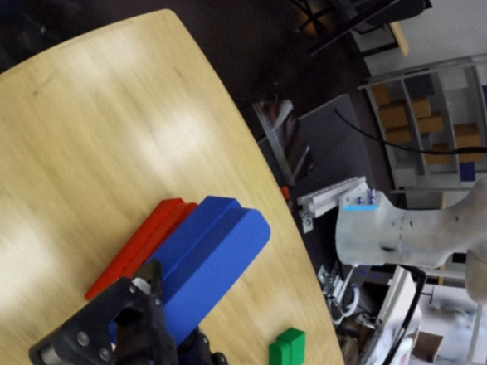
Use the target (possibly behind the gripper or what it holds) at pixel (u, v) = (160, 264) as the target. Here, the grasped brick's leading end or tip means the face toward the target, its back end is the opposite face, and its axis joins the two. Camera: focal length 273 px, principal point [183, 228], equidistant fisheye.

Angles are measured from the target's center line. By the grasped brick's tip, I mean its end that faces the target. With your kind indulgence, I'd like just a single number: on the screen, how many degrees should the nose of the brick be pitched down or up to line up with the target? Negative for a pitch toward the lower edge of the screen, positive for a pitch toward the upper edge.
-8°
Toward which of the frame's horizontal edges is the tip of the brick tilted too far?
Toward the top edge
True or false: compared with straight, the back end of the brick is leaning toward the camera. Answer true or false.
true
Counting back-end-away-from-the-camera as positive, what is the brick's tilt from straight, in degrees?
-3 degrees
